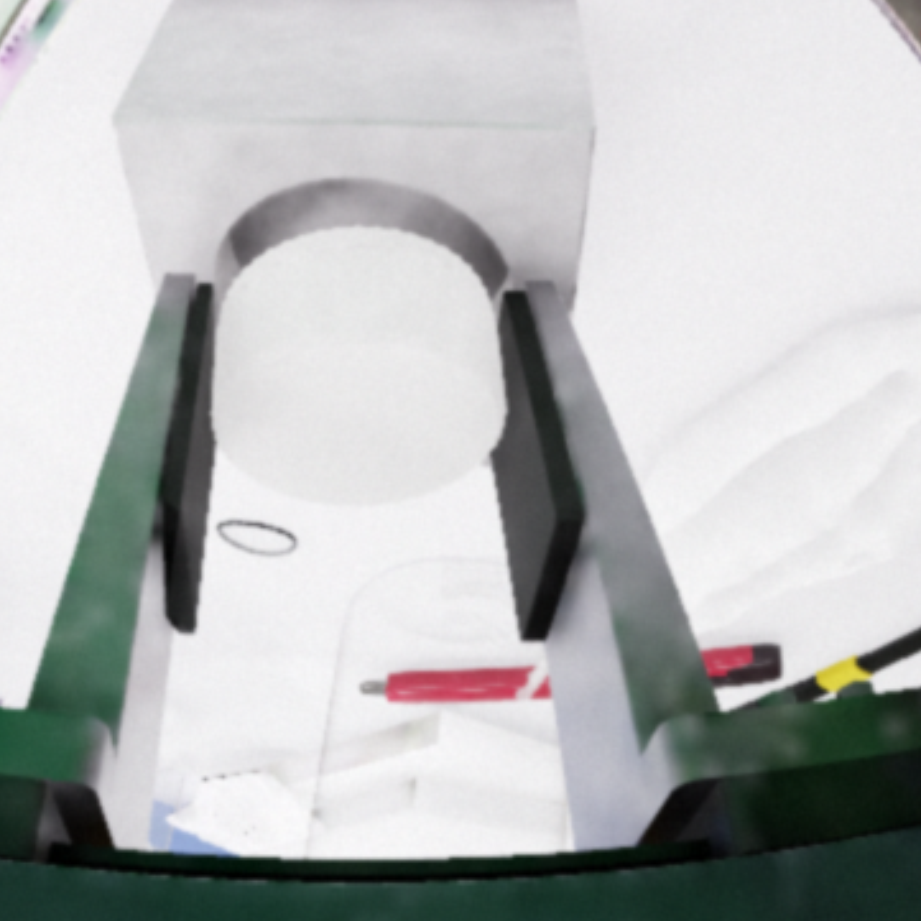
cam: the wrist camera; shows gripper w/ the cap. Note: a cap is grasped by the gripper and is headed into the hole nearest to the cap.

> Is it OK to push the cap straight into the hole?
No. Tilt the cap's rear end 8° to the left, pivoting on its leading end. Shift the cap 2.4 mm nearer to the camera. Then guide it straight in.
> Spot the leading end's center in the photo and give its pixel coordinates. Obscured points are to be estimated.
[356, 325]
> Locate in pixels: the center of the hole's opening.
[362, 297]
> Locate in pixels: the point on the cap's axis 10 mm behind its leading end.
[358, 381]
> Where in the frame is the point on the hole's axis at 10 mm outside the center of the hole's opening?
[354, 349]
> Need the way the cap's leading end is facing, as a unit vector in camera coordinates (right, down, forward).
[0.03, -0.72, 0.69]
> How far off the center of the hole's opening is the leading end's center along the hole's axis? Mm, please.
3.4 mm
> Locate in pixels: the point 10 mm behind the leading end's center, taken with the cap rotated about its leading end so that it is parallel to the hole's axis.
[347, 379]
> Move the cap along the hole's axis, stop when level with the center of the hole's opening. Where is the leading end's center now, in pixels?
[358, 308]
